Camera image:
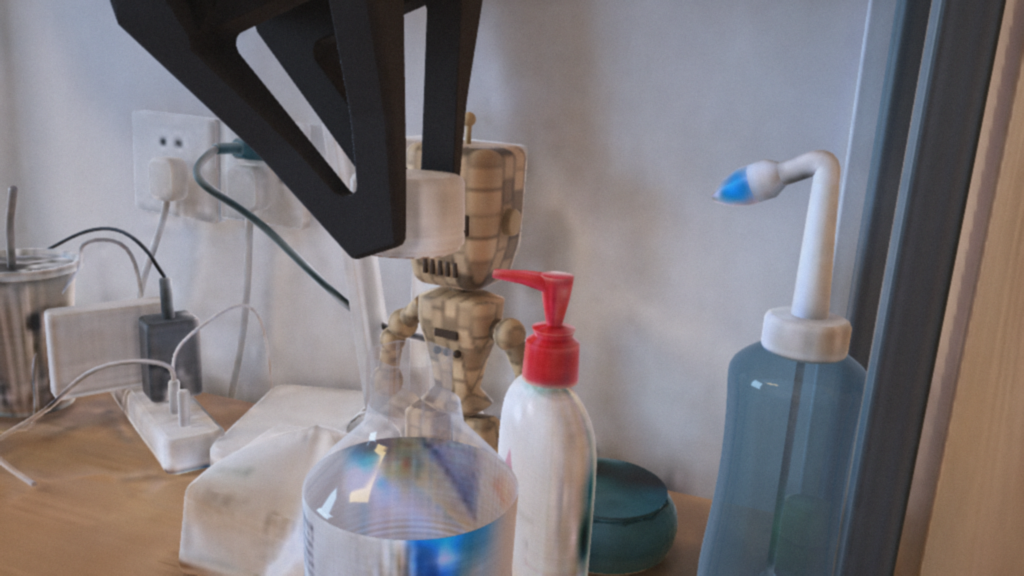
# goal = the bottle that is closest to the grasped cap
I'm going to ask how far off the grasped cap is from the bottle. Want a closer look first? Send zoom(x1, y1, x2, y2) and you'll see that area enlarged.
zoom(250, 130, 540, 420)
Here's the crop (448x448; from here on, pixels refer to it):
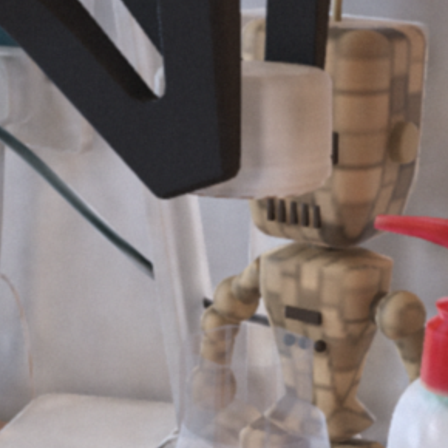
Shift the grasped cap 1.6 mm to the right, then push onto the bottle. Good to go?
Yes. It's already straight, so go ahead.
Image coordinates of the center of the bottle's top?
(248, 345)
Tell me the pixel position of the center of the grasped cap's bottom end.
(243, 183)
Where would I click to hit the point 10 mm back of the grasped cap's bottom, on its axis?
(243, 124)
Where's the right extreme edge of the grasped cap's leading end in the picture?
(324, 185)
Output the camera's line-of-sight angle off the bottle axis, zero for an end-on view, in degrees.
71°
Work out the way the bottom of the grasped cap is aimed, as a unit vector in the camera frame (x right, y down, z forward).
[-0.04, 0.97, 0.23]
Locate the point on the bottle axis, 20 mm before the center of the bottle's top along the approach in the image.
(251, 233)
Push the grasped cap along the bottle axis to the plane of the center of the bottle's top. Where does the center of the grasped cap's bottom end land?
(239, 345)
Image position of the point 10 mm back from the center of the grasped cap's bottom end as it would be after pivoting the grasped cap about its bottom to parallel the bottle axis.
(244, 124)
